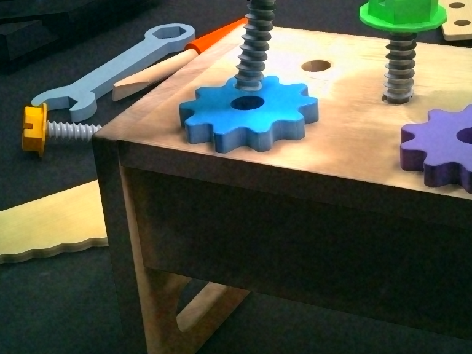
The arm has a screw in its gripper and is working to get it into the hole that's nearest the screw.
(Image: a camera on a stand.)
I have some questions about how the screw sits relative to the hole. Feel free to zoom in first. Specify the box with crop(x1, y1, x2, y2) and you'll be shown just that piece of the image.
crop(150, 0, 330, 180)
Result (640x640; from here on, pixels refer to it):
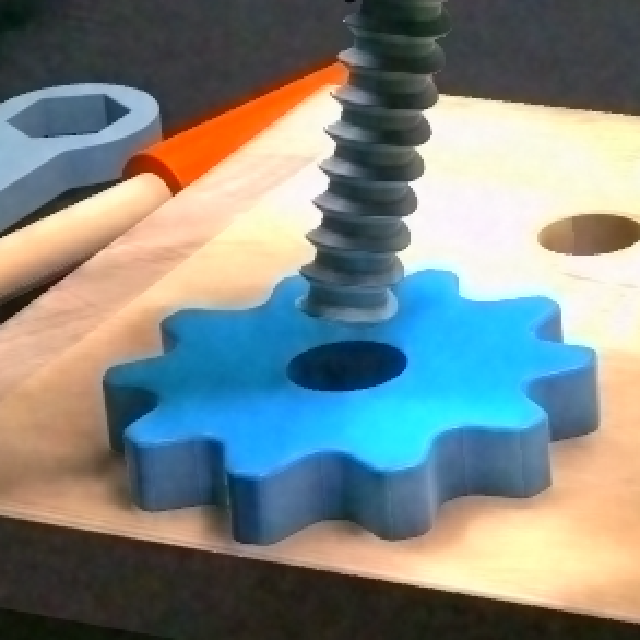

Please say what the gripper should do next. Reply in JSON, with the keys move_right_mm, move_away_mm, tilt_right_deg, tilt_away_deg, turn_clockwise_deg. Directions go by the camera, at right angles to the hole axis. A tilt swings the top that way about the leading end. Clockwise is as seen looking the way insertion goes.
{"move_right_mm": -0.1, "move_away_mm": 0.0, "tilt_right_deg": -15, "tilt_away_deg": -4, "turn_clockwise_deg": 0}

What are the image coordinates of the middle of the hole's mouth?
[346, 365]

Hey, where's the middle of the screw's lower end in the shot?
[342, 317]

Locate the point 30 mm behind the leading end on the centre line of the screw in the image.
[392, 53]

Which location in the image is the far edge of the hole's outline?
[344, 340]

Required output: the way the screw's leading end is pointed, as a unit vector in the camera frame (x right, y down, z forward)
[-0.17, 0.90, 0.39]

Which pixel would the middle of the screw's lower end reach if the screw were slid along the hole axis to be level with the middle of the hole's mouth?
[347, 365]

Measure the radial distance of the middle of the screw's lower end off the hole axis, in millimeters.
0.1 mm
